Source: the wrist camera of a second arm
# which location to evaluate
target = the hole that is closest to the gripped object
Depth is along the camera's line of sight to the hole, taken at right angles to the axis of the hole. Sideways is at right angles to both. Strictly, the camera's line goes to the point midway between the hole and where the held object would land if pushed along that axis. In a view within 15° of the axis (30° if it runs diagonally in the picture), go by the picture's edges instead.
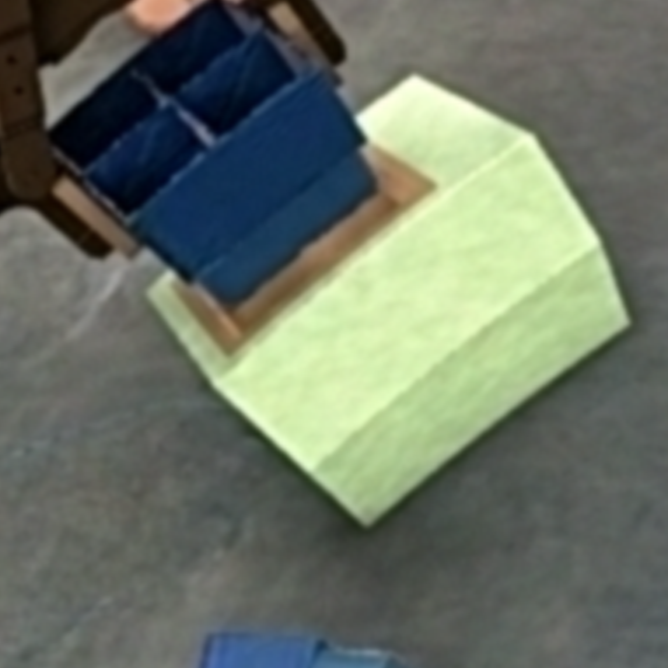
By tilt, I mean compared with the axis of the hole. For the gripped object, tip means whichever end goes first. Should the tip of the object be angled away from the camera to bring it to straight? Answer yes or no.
no

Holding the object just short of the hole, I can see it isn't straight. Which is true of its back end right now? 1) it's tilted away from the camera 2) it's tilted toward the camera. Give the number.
2

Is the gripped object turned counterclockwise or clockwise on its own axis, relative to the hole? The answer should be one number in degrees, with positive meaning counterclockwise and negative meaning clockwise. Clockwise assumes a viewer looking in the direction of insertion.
0.8

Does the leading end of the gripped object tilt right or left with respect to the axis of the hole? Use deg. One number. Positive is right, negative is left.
-1.5

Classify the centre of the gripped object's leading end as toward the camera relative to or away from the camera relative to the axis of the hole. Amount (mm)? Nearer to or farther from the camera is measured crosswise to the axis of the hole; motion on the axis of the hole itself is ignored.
Unclear from this view: somewhere between 1 mm away and 13 mm away. A closer look or another angle would help.
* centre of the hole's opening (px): [293, 234]
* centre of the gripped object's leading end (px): [261, 204]
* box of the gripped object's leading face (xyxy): [144, 105, 390, 315]
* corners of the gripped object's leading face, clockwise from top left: [144, 230], [295, 105], [390, 183], [227, 315]
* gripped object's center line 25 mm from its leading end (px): [225, 162]
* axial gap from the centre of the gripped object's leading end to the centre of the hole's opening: 15 mm
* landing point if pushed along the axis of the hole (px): [288, 233]
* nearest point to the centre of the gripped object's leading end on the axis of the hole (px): [266, 205]
